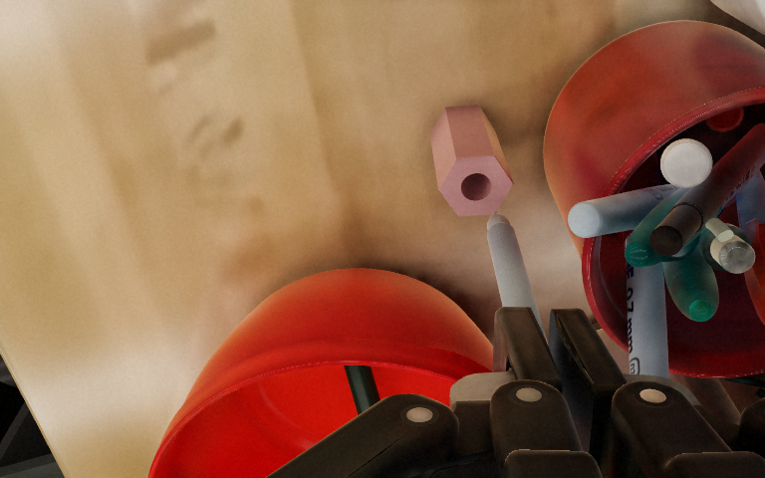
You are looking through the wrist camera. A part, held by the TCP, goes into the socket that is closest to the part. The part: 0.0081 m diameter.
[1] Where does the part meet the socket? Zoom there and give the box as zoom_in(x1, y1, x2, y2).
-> zoom_in(450, 170, 580, 300)
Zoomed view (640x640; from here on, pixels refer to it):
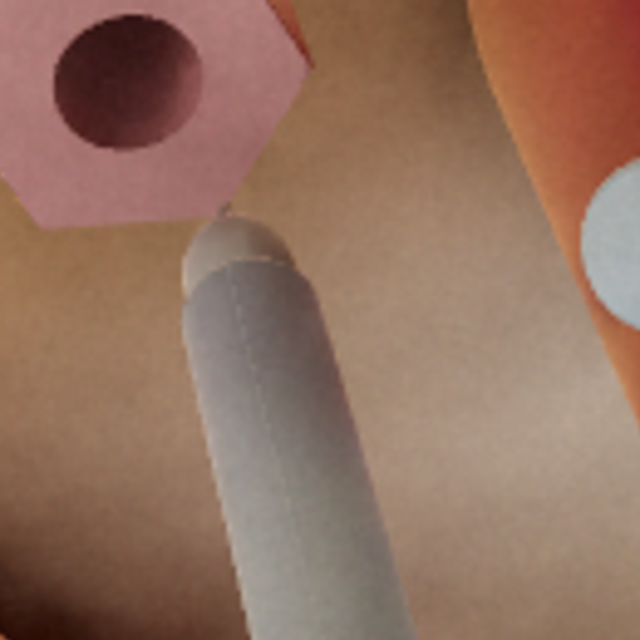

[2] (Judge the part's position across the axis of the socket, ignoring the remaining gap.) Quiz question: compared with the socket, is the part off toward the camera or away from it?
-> Away from it

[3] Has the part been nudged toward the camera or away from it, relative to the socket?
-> Away from it

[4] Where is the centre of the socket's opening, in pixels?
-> [128, 83]

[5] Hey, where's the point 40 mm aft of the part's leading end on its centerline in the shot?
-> [314, 563]

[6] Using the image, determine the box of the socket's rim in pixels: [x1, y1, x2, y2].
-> [52, 14, 203, 150]

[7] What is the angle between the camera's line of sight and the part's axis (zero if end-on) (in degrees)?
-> 29°

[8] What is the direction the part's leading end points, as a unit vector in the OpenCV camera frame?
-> [0.01, -0.50, 0.87]

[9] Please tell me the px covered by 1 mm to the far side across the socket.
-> 14.5

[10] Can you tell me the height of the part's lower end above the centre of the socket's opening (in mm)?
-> 4 mm

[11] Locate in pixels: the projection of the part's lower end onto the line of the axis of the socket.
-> [134, 110]
